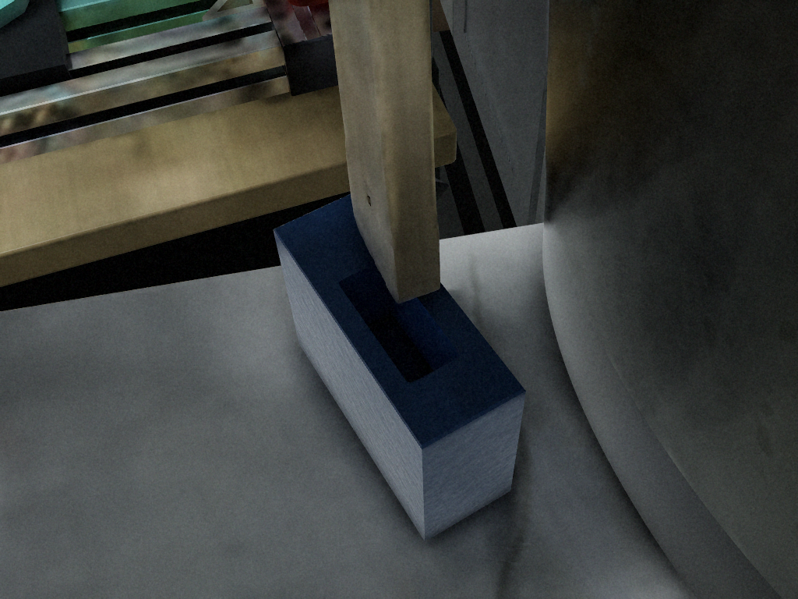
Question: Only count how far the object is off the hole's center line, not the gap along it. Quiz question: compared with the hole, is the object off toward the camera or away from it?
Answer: Away from it
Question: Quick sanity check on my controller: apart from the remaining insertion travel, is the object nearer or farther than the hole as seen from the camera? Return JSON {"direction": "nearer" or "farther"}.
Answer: {"direction": "farther"}
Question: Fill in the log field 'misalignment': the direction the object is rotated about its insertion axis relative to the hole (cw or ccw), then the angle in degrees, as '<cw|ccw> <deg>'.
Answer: cw 9
